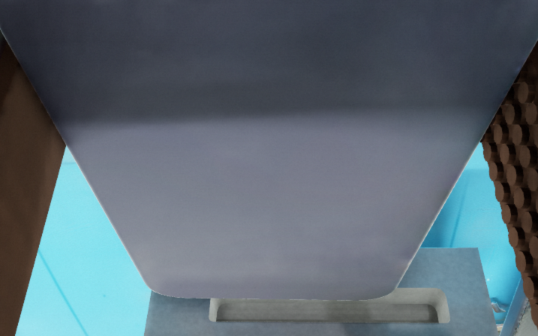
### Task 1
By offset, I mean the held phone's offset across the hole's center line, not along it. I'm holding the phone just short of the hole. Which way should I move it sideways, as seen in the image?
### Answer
Right.
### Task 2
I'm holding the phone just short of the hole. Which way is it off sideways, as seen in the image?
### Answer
Left.
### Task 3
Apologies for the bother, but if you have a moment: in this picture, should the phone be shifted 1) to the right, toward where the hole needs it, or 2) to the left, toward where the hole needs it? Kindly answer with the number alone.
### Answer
1
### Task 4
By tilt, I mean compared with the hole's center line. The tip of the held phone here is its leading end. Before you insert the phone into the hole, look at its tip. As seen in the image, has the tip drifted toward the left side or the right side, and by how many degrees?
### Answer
The left side, 3 degrees
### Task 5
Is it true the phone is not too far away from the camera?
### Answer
No
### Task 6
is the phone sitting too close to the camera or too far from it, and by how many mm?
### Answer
too far from the camera, 4 mm
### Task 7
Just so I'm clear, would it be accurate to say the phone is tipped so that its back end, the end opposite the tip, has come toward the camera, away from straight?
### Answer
Yes
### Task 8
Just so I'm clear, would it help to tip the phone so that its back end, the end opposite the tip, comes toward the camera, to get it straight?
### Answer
No
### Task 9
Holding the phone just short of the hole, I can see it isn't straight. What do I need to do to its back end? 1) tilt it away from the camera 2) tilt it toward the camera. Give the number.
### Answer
1
